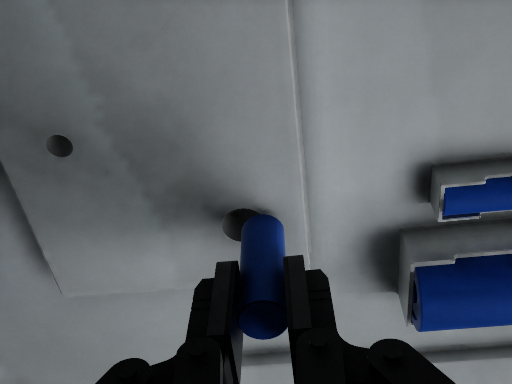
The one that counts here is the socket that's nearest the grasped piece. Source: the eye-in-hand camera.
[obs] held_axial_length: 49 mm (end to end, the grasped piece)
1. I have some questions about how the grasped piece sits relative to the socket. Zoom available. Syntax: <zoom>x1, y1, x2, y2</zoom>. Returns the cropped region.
<zoom>160, 190, 350, 380</zoom>
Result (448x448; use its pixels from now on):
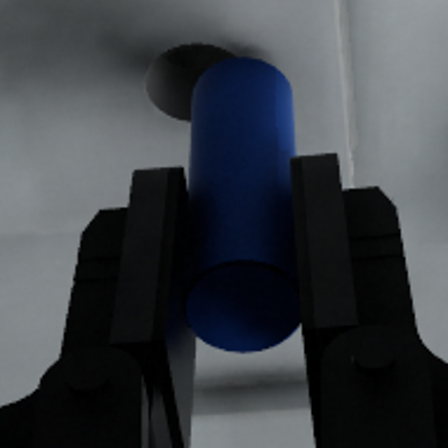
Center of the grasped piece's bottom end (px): [242, 98]
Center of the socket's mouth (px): [197, 84]
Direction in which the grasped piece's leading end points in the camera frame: [0.01, -0.51, 0.86]
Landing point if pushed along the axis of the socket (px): [242, 84]
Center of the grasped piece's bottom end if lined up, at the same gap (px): [197, 98]
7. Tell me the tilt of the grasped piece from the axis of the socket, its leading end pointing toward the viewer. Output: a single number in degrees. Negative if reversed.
-8
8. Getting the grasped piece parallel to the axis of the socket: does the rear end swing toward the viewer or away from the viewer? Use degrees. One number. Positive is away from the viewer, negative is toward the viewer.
8
